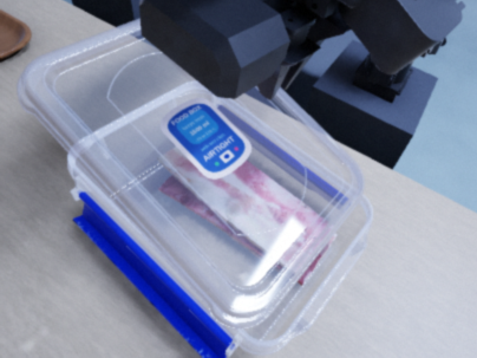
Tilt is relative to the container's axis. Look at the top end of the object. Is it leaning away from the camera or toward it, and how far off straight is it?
Toward the camera, 11.4 degrees
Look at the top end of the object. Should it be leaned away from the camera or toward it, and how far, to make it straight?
Away from the camera, 11.4 degrees
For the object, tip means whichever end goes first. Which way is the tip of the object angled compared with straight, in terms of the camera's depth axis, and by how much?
Away from the camera, 11.4°
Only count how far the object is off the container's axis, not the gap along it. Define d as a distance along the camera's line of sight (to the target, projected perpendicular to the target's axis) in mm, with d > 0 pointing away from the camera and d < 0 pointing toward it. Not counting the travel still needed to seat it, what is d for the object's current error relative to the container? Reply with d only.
11.0
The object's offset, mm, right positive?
-10.6 mm
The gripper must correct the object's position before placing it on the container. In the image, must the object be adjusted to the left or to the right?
To the right
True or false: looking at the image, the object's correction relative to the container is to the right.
True
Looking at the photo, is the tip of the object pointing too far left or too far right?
It's pointing too far left.
